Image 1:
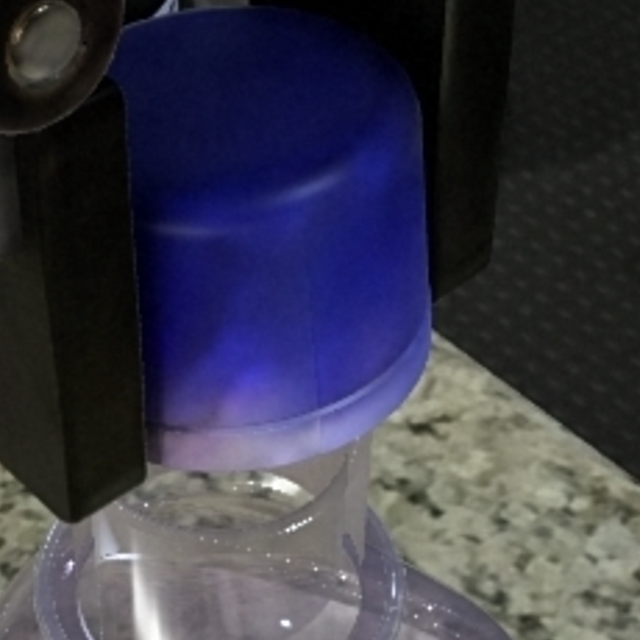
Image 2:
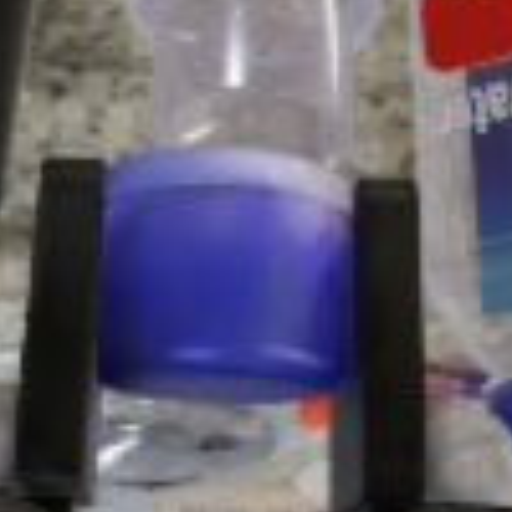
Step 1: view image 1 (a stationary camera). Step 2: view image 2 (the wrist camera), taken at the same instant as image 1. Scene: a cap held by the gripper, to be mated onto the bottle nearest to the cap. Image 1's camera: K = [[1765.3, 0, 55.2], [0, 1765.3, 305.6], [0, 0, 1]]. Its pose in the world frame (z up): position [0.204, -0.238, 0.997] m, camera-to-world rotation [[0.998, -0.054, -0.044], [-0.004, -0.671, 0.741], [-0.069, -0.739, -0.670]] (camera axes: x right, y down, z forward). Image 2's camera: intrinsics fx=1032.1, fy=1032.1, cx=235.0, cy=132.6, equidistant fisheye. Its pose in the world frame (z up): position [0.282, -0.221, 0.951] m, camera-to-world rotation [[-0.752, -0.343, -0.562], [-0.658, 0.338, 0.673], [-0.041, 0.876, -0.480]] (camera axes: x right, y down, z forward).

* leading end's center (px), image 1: (236,342)
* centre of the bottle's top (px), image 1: (216,427)
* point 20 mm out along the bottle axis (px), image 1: (213,241)
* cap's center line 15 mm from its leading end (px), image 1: (219,188)
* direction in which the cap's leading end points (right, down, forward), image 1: [0.15, 0.78, 0.61]
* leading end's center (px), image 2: (223,193)
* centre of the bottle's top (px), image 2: (250,138)
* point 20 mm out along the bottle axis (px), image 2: (244,294)
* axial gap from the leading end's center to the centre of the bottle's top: 7.3 mm
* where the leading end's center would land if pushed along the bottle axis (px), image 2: (226,139)
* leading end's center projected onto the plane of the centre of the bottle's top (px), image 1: (236,405)

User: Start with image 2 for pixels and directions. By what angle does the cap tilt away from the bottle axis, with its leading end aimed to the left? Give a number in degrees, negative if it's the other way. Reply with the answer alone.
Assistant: 1

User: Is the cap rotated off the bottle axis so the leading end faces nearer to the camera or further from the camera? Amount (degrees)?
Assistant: 6 degrees nearer

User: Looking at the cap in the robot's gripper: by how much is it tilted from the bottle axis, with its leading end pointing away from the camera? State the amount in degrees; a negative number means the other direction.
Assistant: -6
